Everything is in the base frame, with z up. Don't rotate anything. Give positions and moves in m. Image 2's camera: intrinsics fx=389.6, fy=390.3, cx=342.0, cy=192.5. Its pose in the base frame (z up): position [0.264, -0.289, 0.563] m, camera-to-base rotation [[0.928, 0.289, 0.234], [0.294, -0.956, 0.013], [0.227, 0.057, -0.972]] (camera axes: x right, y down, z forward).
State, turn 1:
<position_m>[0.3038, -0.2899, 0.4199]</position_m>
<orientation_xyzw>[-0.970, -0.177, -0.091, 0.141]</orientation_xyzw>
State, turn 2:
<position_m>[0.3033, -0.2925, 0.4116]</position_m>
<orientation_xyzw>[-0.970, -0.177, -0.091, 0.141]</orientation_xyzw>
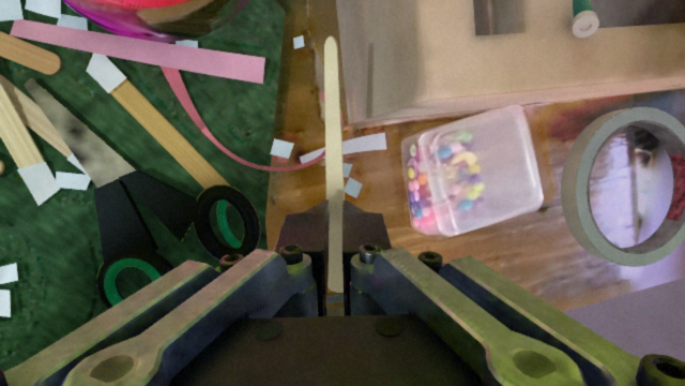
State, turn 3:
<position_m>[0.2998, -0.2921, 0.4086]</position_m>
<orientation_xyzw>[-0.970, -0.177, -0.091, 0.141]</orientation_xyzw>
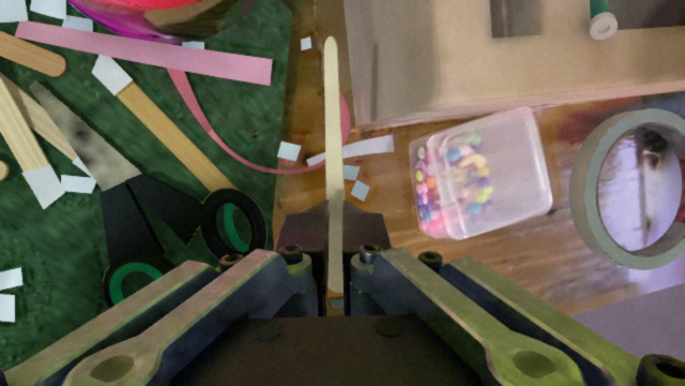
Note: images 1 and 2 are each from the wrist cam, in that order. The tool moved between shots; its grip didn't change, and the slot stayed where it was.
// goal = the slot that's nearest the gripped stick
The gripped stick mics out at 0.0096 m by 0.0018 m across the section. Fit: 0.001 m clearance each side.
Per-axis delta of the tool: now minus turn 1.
[-0.0040, -0.0022, -0.0113]

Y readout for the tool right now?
-0.2921 m
